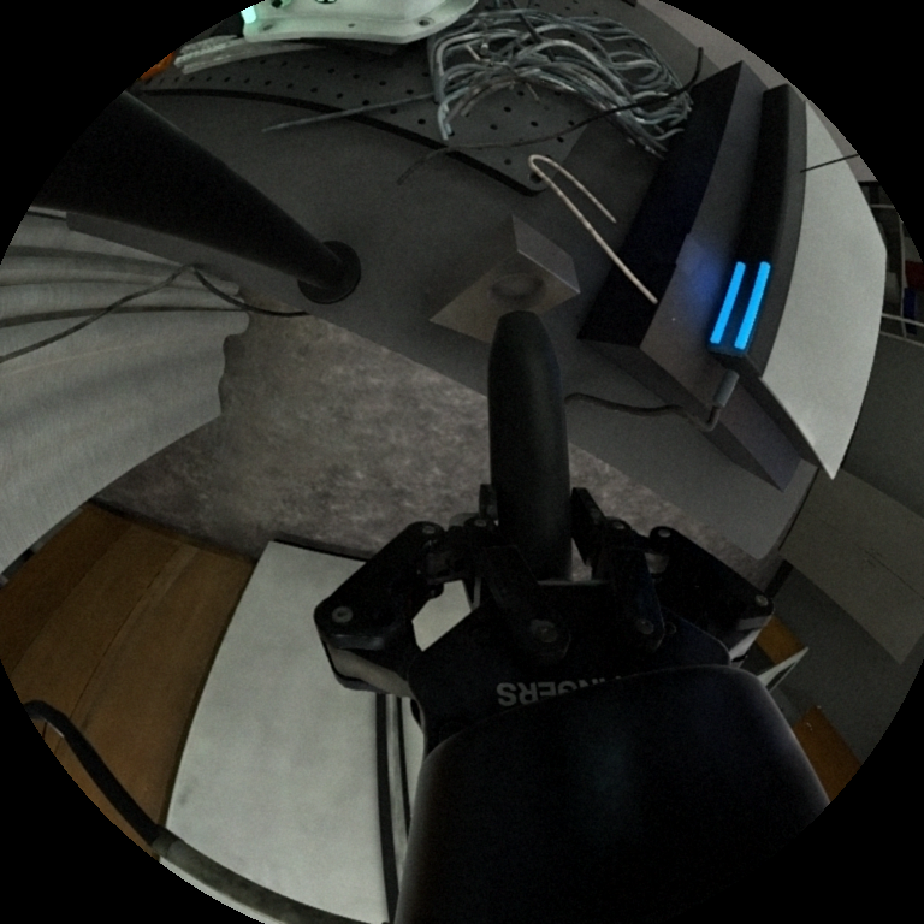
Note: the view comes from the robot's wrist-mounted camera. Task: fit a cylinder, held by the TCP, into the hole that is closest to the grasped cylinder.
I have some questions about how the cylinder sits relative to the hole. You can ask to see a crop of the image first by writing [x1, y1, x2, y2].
[360, 210, 680, 530]
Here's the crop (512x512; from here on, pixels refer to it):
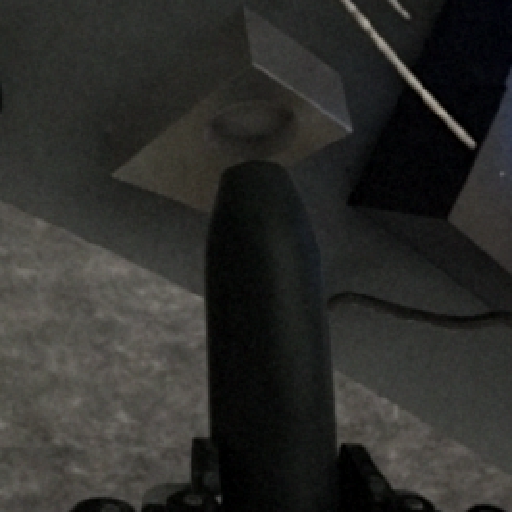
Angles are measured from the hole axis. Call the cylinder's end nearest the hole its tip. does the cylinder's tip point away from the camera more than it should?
no
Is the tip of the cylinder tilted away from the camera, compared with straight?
No
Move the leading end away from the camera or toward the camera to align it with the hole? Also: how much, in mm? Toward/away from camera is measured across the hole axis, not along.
Toward, 8 mm
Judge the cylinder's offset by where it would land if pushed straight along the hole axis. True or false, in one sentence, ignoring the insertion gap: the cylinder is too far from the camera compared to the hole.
True, it is too far from the camera.
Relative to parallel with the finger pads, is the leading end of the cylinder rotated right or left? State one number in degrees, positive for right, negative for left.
-4
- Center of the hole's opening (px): (252, 132)
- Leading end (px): (254, 175)
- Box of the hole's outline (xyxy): [203, 100, 300, 159]
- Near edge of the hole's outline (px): (248, 100)
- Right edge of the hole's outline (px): (301, 128)
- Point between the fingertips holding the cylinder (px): (273, 468)
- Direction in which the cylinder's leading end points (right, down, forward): [-0.03, -0.99, 0.12]
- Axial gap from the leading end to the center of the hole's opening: 13 mm
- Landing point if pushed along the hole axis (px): (251, 145)
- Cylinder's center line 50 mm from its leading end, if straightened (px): (267, 310)
